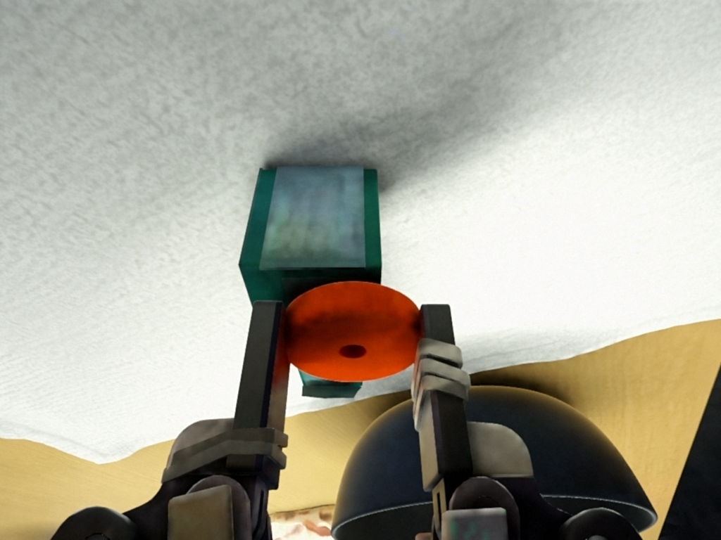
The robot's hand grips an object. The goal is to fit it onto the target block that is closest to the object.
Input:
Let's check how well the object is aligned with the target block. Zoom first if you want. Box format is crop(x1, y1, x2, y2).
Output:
crop(230, 130, 640, 540)
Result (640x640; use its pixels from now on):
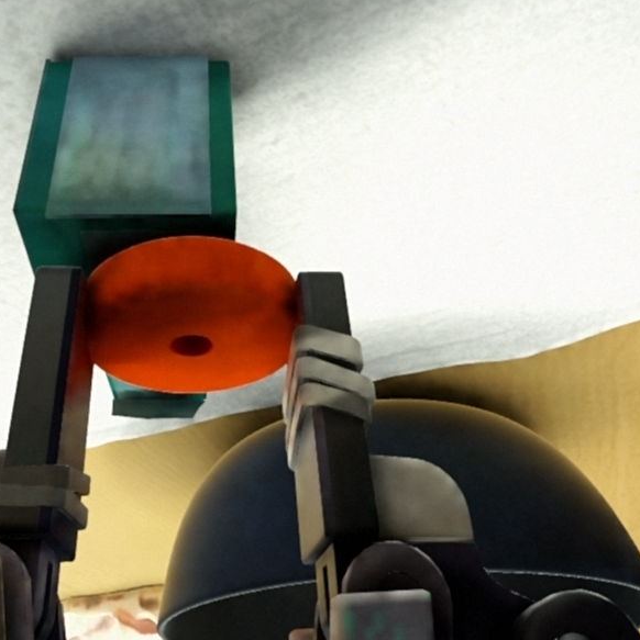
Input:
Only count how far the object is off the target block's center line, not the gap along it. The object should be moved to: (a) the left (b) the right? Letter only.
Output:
a
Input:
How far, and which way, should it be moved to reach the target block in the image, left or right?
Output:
10.3 mm left
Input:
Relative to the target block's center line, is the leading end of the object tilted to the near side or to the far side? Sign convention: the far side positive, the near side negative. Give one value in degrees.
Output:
0
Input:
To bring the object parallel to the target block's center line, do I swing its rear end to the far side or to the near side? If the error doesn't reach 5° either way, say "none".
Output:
none
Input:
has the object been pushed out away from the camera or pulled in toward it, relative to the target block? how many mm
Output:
pushed out away from the camera, 2.9 mm
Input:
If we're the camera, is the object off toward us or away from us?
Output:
away from us
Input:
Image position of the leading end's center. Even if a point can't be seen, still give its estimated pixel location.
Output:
(191, 297)
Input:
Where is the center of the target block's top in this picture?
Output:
(131, 263)
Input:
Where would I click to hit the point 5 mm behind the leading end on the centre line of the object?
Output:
(191, 323)
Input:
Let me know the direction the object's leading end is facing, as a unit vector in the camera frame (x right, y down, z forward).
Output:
[-0.02, -0.77, 0.64]
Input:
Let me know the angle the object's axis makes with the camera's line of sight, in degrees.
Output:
57
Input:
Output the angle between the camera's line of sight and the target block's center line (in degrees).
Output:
54
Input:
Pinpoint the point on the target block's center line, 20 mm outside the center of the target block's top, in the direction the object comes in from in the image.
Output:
(123, 371)
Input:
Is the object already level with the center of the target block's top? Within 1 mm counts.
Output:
no
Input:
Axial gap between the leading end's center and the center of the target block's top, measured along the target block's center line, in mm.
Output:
4.5 mm
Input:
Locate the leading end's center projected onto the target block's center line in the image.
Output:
(129, 286)
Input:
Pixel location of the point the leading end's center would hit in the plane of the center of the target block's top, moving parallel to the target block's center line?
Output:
(191, 275)
